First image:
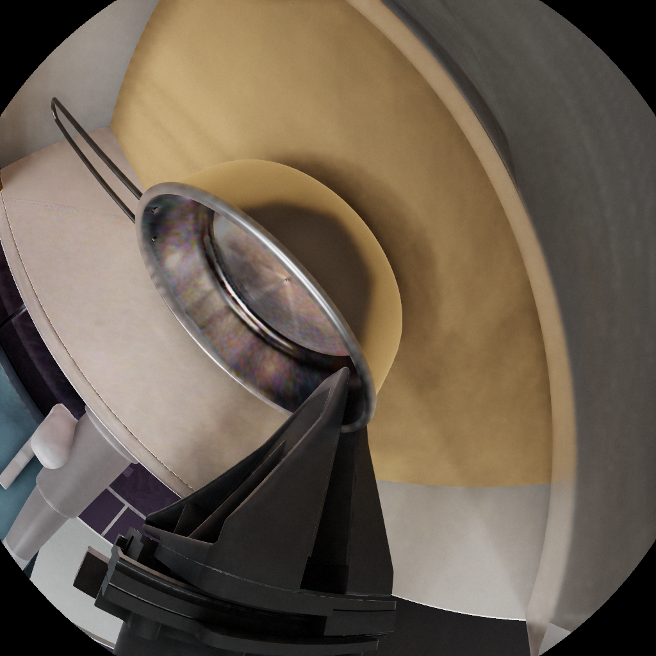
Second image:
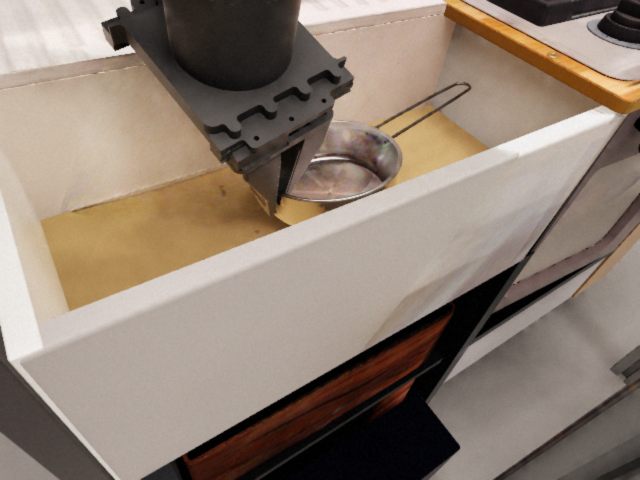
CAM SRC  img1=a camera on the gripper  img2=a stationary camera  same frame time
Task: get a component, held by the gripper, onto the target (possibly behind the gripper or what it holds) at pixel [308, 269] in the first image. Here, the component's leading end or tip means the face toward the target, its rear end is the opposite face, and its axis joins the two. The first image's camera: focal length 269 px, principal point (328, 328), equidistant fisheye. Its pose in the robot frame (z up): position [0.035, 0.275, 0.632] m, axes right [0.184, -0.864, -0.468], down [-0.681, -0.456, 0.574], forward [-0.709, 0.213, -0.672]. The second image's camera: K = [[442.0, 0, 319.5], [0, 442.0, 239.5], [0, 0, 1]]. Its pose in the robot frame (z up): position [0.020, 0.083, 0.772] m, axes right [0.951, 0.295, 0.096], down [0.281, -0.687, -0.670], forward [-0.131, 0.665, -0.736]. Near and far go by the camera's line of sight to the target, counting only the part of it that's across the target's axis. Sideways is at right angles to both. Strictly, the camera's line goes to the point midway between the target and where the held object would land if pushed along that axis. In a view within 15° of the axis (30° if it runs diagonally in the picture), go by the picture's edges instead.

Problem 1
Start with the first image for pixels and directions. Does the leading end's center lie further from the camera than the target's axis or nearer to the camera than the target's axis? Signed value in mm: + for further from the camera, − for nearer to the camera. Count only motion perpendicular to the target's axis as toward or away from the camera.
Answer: 0.2
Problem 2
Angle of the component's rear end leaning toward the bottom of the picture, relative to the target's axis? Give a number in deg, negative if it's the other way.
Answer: 4
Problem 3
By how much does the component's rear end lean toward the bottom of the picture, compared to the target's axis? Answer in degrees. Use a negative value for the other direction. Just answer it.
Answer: 4
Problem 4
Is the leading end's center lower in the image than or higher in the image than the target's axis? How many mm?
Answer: Higher, 2.3 mm
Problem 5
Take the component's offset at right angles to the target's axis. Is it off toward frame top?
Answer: Yes
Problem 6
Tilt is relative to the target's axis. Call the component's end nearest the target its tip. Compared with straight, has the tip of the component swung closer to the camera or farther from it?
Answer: closer
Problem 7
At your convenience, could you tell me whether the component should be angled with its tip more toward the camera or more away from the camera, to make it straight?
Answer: Away
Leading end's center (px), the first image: (287, 278)
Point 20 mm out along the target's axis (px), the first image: (278, 293)
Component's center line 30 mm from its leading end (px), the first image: (231, 332)
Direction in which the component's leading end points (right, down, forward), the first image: [0.53, -0.66, 0.53]
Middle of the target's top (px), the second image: (324, 206)
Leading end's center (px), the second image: (328, 193)
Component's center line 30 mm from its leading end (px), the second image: (326, 157)
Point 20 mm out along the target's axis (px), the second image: (327, 185)
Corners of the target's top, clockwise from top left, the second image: (38, 219), (429, 103), (555, 196), (105, 422)
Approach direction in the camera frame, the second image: [-0.10, 0.67, 0.74]
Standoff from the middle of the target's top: 11.9 mm
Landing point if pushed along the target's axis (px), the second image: (327, 205)
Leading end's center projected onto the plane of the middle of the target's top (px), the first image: (304, 265)
